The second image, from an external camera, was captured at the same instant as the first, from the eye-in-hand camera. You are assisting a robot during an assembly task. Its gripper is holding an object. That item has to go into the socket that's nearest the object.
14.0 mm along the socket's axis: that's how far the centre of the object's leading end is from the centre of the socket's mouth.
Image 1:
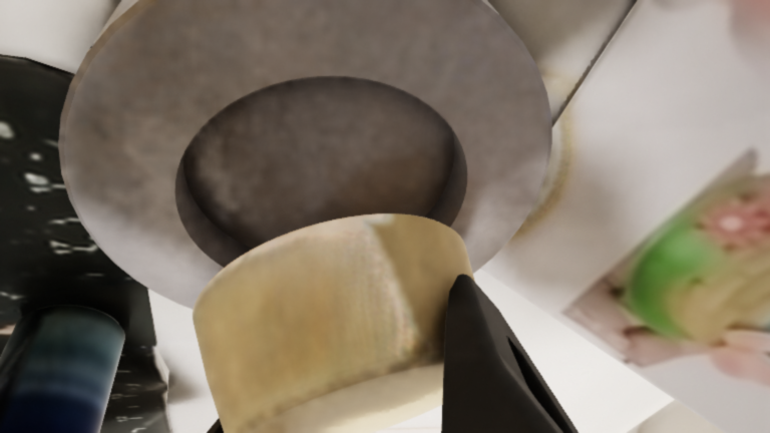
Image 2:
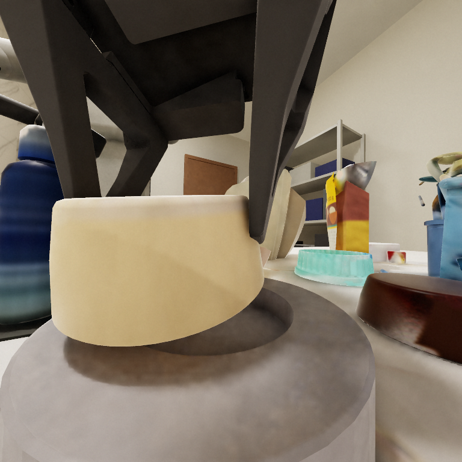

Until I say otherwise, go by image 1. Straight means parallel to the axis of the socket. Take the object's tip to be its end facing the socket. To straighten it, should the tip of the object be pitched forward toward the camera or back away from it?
The tip should be pitched back away from the camera.

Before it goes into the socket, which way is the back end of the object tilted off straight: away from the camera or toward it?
The back end is tilted 10° away from the camera.

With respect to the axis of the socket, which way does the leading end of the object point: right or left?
Left

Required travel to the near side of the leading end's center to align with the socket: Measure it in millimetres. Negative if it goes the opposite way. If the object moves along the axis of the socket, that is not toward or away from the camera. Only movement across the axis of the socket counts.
16

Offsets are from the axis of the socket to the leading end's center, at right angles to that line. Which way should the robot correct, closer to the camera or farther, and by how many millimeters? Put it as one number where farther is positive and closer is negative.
-16 mm
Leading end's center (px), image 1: (337, 293)
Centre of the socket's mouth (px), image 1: (329, 205)
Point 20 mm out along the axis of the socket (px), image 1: (336, 271)
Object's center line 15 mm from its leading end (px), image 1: (353, 352)
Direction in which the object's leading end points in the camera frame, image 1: [-0.28, -0.79, 0.54]
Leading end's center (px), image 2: (175, 273)
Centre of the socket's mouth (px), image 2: (211, 300)
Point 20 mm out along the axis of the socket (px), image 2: (212, 255)
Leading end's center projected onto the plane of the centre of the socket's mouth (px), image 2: (174, 311)
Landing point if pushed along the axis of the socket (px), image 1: (333, 250)

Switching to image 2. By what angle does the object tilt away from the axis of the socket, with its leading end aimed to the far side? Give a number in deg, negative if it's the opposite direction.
11

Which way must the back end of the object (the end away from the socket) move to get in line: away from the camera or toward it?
Away from the camera

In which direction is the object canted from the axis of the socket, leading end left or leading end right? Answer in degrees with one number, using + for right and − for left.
5

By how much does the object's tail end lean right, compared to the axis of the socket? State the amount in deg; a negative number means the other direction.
-5
